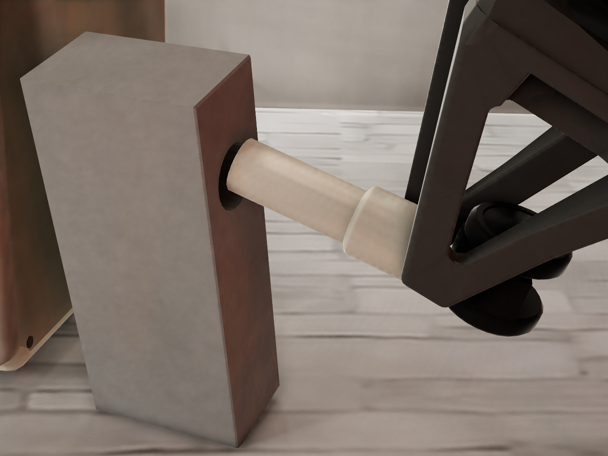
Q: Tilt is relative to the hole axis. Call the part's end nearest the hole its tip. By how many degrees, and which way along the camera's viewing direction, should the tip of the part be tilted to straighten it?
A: 11° away from the camera
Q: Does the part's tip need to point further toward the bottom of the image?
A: Yes
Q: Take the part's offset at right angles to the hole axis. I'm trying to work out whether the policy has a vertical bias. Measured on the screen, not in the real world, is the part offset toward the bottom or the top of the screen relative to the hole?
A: Top
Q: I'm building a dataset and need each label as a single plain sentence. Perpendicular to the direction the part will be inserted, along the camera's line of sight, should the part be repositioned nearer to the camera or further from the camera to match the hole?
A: It should be repositioned further from the camera.
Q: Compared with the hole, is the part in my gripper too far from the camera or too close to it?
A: It's too close to the camera.
